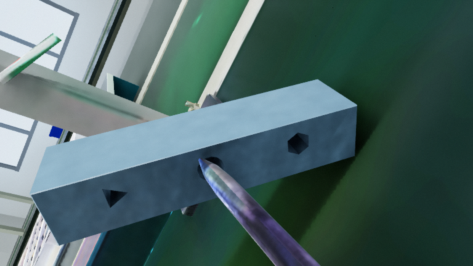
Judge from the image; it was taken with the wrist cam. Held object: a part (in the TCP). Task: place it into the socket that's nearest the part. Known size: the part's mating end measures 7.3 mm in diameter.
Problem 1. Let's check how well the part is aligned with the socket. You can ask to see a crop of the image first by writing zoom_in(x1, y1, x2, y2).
zoom_in(140, 110, 240, 210)
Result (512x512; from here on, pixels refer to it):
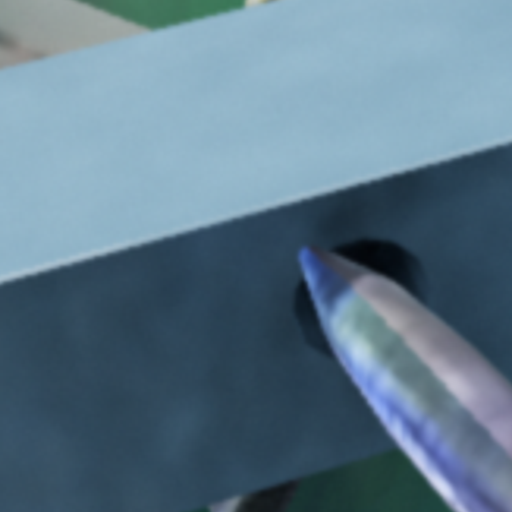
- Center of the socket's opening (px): x=361, y=300
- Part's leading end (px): x=309, y=255
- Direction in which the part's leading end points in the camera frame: [-0.45, -0.33, 0.83]
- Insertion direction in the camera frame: [-0.29, -0.45, 0.85]
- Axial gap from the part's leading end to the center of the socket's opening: 0.0024 m
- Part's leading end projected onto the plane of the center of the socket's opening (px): x=304, y=240
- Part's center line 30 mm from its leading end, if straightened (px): x=396, y=478
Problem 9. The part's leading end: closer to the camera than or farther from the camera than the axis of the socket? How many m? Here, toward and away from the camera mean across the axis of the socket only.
Closer, 0.0081 m
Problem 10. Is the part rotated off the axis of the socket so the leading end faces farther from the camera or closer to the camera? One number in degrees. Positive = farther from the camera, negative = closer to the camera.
3
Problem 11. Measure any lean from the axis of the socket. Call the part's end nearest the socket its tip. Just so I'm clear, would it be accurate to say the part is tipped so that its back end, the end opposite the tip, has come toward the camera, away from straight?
Yes
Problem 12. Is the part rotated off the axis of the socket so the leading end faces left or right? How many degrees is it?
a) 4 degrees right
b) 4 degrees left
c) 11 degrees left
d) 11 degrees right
c
